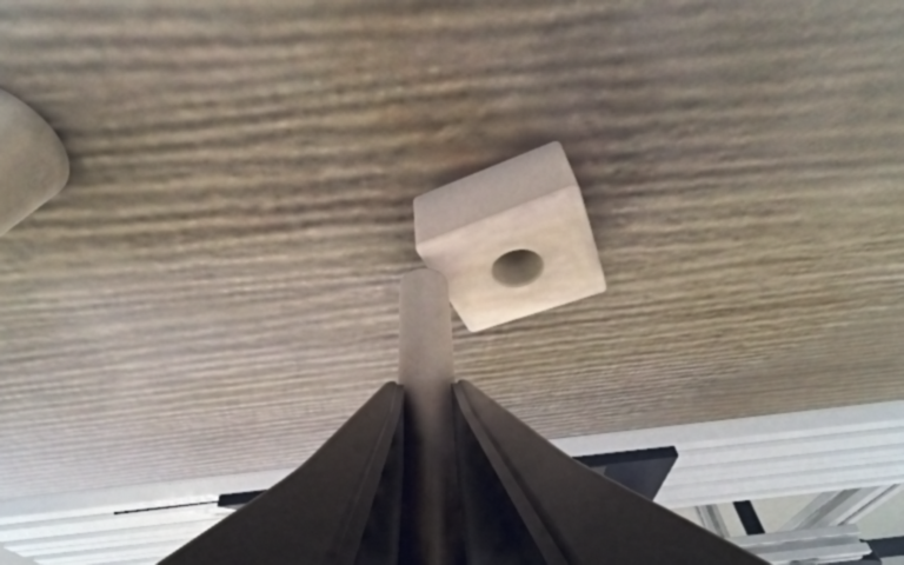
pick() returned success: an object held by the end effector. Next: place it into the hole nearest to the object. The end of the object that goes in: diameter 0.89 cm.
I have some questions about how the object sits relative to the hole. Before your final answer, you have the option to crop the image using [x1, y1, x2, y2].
[200, 170, 560, 530]
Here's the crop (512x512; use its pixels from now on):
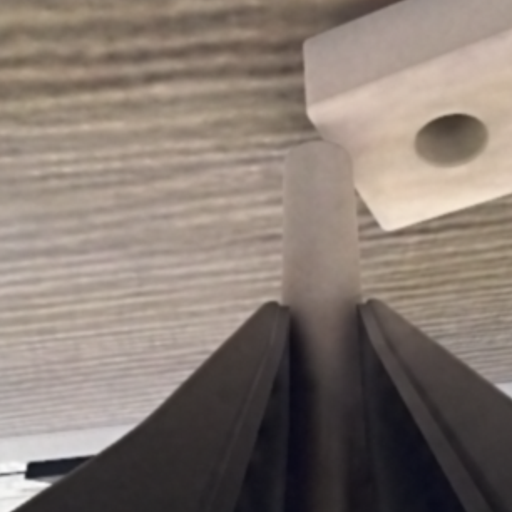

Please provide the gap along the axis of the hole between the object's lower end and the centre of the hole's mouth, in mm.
3

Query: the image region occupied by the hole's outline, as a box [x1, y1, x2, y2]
[415, 117, 488, 168]

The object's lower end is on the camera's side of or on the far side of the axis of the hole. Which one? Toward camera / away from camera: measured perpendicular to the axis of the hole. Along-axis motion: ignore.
camera's side

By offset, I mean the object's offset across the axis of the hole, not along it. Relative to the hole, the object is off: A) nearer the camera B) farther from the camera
A

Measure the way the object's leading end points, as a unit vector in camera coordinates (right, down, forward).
[-0.05, -0.73, 0.68]

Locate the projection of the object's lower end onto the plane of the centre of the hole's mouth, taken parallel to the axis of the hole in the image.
(317, 144)

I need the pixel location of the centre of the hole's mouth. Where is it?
(451, 143)

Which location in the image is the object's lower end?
(318, 161)

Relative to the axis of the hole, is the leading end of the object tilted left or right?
right

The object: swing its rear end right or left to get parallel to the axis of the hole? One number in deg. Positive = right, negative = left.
1.9

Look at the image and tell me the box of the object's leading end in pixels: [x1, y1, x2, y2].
[283, 137, 352, 184]

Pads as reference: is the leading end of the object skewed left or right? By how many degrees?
0.4° right

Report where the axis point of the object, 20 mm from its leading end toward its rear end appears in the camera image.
(320, 295)

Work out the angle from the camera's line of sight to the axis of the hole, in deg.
46.4

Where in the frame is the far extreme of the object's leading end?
(324, 184)
